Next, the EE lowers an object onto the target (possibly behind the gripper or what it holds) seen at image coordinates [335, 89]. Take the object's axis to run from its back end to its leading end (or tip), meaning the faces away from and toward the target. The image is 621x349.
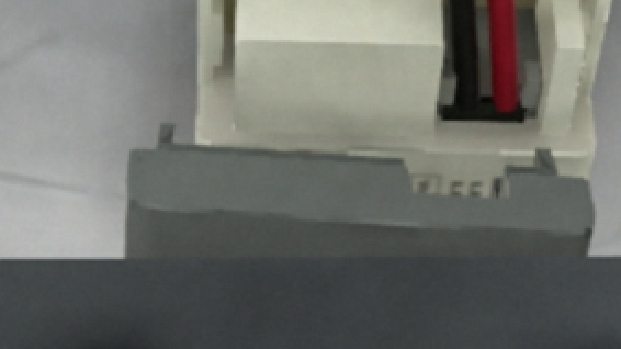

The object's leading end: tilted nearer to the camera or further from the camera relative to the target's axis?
further
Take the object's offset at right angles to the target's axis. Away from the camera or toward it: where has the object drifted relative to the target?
Away from it
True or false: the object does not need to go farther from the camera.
True
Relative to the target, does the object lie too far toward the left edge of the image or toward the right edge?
It lies too far toward the right edge.
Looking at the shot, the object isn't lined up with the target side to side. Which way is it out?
Right
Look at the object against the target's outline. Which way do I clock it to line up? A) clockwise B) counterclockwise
B
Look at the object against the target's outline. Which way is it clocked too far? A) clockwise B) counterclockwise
A
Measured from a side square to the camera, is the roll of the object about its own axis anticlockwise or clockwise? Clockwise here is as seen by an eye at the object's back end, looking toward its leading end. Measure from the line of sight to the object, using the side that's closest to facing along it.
clockwise
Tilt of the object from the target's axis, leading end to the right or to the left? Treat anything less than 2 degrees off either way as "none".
none
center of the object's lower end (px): (344, 224)
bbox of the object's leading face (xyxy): [154, 117, 549, 323]
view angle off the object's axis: 38 degrees
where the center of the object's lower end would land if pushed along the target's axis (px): (343, 130)
